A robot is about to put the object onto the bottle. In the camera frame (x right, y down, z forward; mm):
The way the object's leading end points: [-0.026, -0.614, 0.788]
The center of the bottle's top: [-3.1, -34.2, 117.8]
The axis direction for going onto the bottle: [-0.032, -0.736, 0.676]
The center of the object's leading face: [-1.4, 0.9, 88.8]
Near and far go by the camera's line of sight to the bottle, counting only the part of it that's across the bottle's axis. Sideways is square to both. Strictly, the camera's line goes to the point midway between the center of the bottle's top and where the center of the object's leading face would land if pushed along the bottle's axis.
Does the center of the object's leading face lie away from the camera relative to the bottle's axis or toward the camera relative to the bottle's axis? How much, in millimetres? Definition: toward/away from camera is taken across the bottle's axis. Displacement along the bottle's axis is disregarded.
Away, 2.4 mm
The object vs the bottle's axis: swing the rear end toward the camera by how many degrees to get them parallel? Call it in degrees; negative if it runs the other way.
-10
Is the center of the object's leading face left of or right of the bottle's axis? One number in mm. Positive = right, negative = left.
0.2
